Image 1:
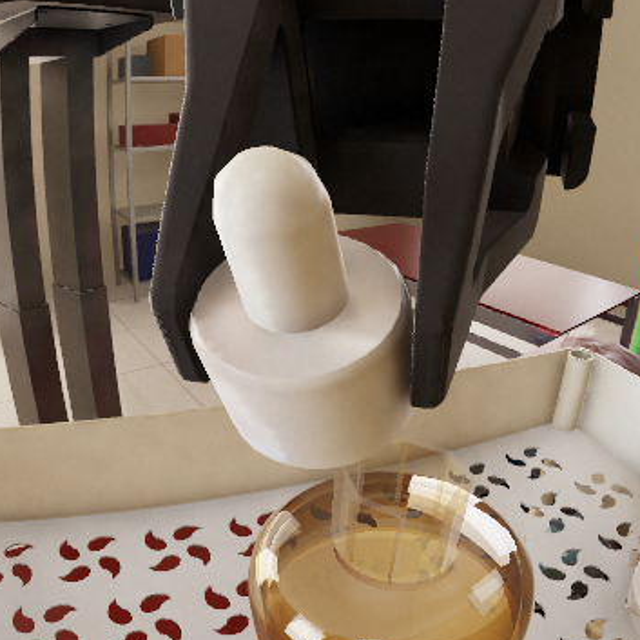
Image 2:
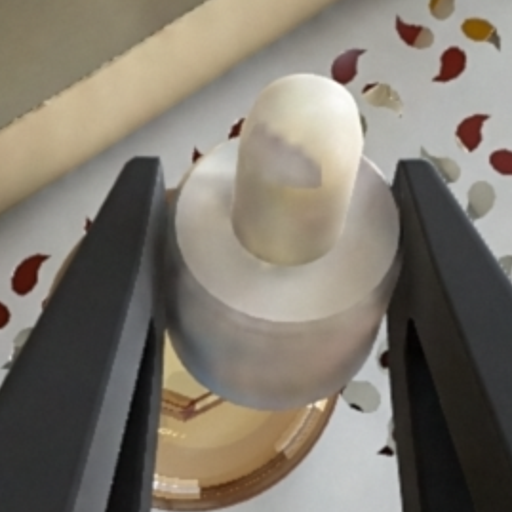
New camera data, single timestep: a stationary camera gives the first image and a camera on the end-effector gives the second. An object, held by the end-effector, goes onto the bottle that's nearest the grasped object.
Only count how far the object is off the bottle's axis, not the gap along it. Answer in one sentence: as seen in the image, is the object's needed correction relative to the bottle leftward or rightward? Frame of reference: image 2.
Its needed correction is leftward.

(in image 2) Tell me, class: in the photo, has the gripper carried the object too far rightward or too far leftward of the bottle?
It has carried it too far rightward.

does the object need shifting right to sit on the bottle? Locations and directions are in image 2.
no

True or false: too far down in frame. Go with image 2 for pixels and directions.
False

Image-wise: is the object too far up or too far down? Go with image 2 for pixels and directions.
Too far up

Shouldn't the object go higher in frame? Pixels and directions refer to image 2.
No

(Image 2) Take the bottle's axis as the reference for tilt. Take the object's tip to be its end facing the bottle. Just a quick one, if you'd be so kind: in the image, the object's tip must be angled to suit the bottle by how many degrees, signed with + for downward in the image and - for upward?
-25°

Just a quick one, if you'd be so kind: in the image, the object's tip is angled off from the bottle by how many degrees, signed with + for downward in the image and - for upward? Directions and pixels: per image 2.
+25°

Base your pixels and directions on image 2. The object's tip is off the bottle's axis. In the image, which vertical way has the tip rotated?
Down
